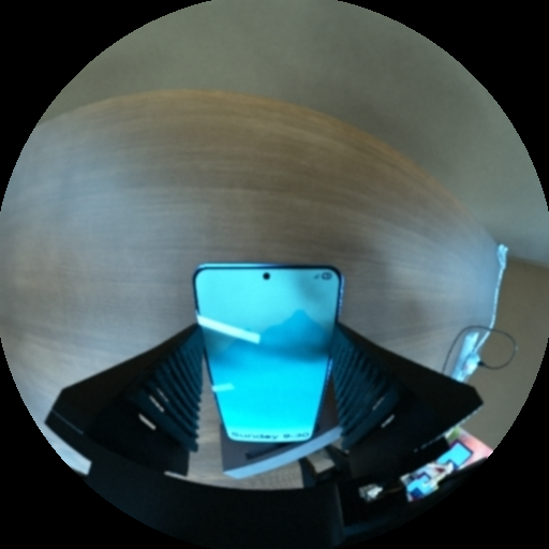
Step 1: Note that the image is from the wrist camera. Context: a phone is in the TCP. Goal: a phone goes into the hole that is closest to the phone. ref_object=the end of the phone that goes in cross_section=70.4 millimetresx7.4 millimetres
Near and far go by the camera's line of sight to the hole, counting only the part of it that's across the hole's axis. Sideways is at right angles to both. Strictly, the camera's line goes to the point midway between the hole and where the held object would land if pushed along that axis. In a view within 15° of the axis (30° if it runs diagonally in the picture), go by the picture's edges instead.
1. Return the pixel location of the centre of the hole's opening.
(281, 443)

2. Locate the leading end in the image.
(269, 438)

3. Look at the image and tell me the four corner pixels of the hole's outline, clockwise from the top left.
(245, 451), (316, 421), (320, 429), (246, 460)

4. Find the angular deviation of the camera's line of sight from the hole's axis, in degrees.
32°

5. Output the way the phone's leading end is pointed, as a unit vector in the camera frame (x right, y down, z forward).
[-0.01, 0.97, 0.23]

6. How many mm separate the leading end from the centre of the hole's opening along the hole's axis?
14 mm

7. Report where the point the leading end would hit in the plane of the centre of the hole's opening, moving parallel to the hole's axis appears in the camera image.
(276, 443)

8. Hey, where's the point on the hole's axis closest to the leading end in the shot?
(274, 438)

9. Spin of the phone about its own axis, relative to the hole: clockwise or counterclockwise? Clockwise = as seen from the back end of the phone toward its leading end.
Clockwise

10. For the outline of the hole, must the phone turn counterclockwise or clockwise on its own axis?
Counterclockwise

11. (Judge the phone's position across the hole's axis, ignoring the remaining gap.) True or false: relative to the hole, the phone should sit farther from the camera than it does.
False

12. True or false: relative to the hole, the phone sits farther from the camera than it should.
True

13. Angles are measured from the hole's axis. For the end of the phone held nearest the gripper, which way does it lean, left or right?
right

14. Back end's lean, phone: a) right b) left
a
